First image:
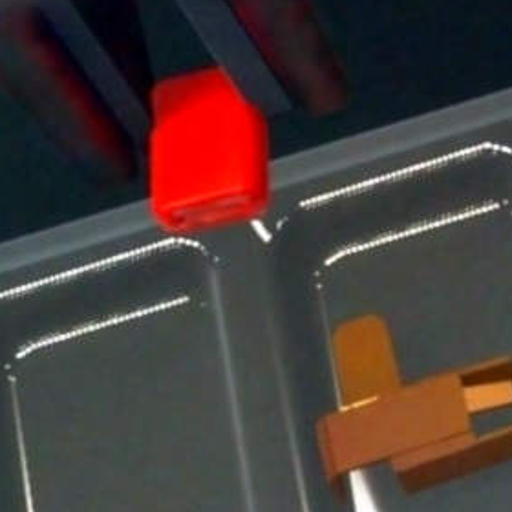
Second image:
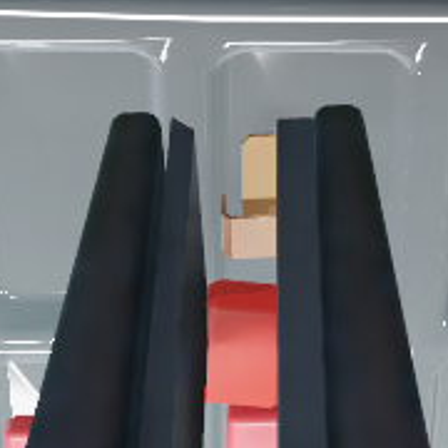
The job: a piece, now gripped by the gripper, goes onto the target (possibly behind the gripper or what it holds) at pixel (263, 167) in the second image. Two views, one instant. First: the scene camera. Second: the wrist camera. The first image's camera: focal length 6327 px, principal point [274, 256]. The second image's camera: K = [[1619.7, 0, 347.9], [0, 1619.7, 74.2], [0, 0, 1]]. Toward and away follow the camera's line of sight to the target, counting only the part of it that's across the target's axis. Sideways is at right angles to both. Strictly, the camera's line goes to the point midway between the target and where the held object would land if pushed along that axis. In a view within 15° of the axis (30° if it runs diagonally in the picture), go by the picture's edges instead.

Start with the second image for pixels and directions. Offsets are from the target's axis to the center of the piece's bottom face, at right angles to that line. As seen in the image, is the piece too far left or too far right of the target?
Too far left
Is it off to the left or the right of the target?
left
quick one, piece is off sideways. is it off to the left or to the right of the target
to the left
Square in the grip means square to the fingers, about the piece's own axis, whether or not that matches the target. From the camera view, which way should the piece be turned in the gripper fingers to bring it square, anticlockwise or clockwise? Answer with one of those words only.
anticlockwise
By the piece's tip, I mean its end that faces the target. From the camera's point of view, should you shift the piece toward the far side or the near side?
The far side
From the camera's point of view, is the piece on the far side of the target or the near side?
The near side
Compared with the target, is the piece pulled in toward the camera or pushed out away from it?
Pulled in
